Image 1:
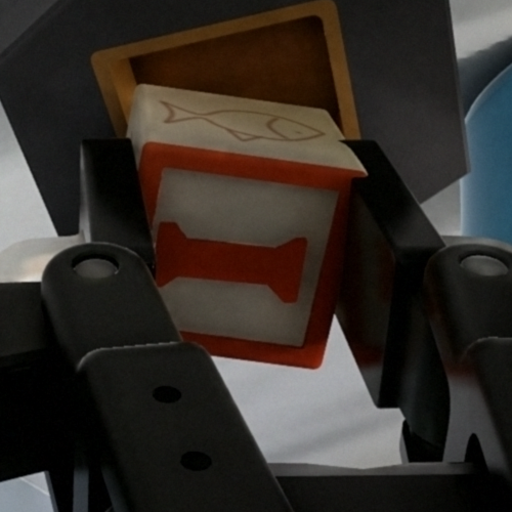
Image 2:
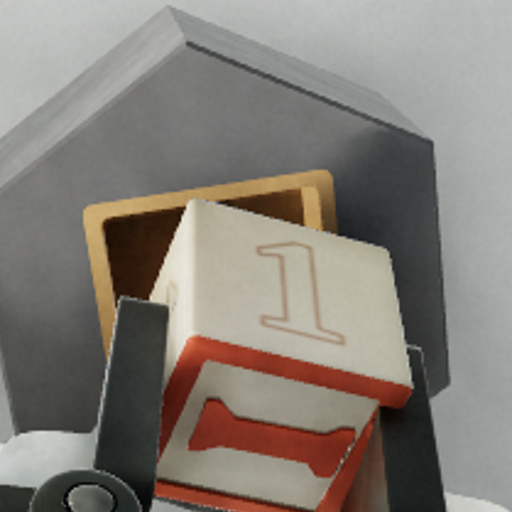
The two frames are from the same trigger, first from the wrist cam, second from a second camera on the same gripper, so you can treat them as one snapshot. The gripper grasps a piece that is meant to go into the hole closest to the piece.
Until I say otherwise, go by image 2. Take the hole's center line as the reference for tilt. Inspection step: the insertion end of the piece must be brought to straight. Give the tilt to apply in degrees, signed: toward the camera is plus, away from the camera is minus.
-18°
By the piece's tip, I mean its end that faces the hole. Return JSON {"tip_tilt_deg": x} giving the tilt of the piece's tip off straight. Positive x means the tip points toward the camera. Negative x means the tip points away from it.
{"tip_tilt_deg": 18}
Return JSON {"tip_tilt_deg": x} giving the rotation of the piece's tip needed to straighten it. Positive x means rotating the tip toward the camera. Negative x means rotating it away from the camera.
{"tip_tilt_deg": -18}
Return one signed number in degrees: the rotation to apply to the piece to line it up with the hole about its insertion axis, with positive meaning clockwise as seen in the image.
-25
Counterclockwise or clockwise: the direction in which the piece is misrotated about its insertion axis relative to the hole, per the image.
clockwise
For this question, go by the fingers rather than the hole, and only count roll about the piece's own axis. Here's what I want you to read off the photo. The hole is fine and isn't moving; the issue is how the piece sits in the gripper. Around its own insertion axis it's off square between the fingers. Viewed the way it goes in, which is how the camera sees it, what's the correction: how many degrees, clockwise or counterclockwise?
7 degrees counterclockwise
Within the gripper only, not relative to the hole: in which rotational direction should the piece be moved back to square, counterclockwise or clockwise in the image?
Counterclockwise
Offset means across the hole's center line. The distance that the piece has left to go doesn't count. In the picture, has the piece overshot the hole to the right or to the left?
It has overshot to the right.
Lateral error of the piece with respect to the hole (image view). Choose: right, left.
Right
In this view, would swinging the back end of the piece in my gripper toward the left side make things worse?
Yes
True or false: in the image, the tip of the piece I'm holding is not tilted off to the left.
True
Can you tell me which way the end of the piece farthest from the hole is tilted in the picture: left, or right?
Left
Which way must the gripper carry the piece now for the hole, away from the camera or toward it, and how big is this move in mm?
Away from the camera, 3.1 mm.
